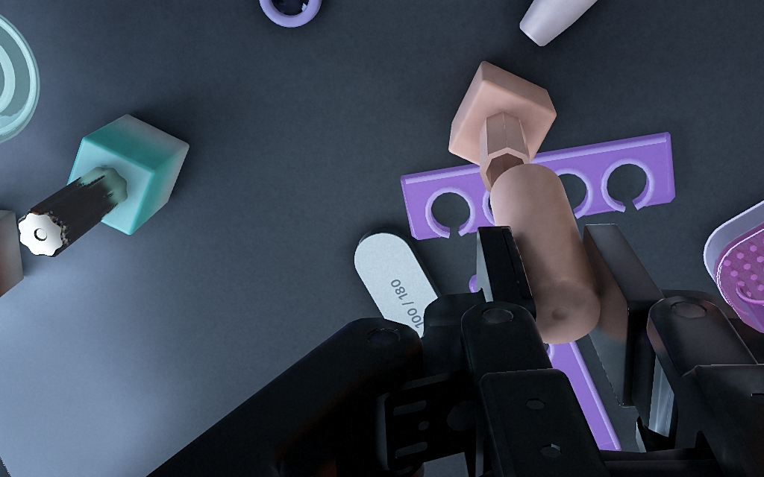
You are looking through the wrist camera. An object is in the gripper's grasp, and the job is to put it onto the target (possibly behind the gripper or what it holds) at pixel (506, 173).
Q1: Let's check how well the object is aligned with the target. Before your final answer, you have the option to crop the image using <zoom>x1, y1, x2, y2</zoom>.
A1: <zoom>420, 100, 650, 330</zoom>
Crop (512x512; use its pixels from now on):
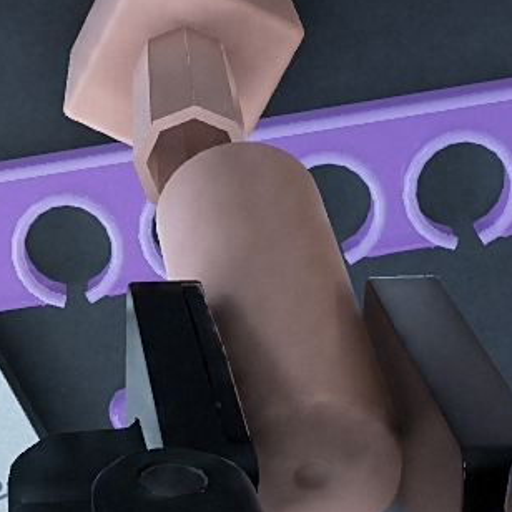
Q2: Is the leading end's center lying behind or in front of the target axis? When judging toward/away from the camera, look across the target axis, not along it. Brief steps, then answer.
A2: Leading end at (237, 214), target at (192, 163)
Gap along the axis ≈ 13.6 mm
Pushed straight on, it lands at (231, 178)
Its miss has a component of 21.0 px away from the viewer
Scale that way ≈ 8.17 px/mm
Offset = 21.0 / 8.17 = 2.6 mm
Final answer: behind
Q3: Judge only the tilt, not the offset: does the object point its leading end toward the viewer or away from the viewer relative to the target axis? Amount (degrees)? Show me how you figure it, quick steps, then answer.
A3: Leading end at (237, 214)
30 mm back along its center line: (282, 367)
If it were straight, that would be at (255, 313)
The difference has a component of 59.5 px away from the viewer
At about 9.7 px/mm, that's 59.5 / 9.7 = 6.1 mm
Its tail end leans asin(6.1 / 30) = 12° that way, so its leading end points toward the viewer
Final answer: 12° toward
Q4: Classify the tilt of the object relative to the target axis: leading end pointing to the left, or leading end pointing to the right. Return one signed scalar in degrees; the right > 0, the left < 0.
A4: -3
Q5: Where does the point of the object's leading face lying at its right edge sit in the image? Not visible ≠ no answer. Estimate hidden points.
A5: (320, 199)
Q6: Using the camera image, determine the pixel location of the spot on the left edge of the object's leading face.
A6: (156, 229)
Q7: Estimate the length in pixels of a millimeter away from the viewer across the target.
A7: 8.2
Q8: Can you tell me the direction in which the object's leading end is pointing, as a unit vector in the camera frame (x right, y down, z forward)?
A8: [0.01, -0.53, 0.85]
